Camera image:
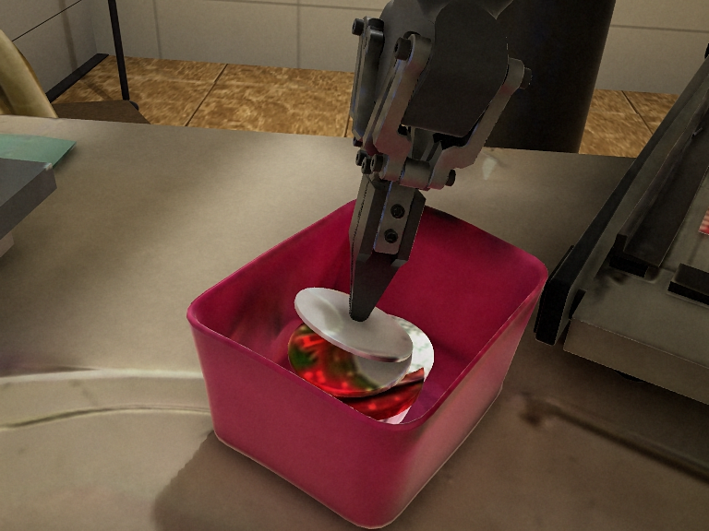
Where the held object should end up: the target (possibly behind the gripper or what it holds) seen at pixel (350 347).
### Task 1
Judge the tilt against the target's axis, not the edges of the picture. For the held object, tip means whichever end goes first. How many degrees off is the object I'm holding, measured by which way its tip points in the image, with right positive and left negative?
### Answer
-21°
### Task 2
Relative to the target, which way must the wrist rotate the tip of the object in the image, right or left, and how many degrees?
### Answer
Right, 21 degrees
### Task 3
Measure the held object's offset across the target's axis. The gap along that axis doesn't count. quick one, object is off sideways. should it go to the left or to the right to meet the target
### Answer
to the left
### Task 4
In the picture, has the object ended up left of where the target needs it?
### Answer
No
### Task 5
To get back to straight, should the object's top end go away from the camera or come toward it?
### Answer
Toward
